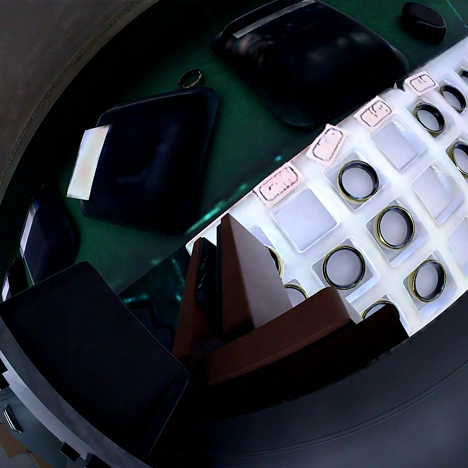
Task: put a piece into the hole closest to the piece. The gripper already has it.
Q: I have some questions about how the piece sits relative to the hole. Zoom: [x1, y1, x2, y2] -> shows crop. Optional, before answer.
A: [190, 170, 350, 330]
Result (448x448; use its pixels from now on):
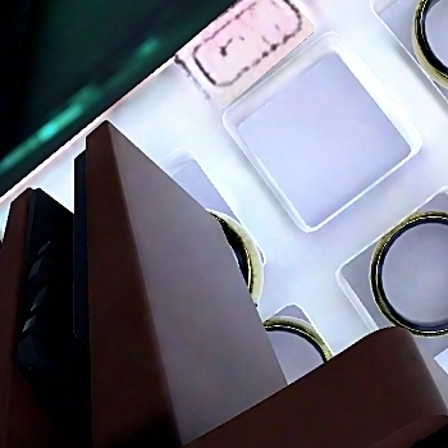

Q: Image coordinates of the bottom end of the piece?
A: (199, 275)

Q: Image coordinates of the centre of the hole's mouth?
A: (168, 244)

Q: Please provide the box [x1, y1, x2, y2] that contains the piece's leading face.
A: [139, 208, 264, 341]

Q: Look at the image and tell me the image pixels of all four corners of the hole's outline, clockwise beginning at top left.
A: (76, 228), (184, 144), (269, 262), (152, 343)

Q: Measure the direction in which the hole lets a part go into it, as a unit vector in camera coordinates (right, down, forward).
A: [0.34, 0.08, 0.94]

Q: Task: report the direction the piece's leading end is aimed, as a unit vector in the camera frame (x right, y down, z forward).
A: [0.46, 0.07, 0.89]

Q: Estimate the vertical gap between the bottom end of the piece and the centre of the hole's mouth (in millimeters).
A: 7.3 mm

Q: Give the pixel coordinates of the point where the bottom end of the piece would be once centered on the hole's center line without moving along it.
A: (157, 245)

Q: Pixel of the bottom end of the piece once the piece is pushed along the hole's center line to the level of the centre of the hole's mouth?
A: (208, 272)

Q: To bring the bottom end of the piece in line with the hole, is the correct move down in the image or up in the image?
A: up

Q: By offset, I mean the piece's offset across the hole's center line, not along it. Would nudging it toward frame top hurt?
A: No

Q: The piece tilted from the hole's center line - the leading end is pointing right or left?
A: right

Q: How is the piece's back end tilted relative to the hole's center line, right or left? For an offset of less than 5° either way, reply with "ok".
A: left
